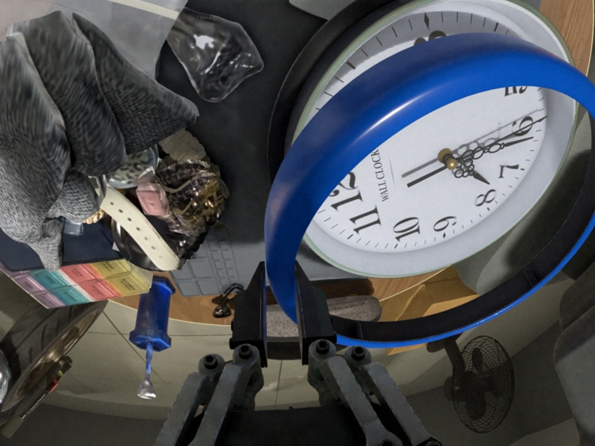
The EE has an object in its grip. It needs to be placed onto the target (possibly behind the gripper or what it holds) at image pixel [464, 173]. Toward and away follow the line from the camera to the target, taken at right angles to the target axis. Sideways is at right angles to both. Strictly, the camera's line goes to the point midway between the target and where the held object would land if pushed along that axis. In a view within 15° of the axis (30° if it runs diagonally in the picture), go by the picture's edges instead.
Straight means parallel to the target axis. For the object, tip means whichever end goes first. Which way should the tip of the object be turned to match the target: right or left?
Left
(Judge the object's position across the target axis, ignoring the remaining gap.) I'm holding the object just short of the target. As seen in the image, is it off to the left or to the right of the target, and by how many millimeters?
To the left, 25.0 mm
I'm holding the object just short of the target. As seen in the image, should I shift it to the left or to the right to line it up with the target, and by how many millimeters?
To the right, 25.0 mm
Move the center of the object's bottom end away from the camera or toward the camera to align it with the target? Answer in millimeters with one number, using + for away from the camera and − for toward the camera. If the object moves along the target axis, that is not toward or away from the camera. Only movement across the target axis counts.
-19.3
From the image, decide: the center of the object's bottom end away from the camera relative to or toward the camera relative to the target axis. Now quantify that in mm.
away, 19.3 mm
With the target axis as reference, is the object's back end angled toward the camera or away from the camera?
toward
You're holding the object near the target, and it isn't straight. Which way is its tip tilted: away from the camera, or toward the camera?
away
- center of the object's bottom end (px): [456, 228]
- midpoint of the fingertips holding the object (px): [278, 263]
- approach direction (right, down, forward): [-0.14, -0.71, 0.69]
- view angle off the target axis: 52 degrees
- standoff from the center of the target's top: 17.5 mm
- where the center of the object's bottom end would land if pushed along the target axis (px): [445, 210]
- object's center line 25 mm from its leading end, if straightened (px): [474, 258]
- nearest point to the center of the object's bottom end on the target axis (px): [478, 191]
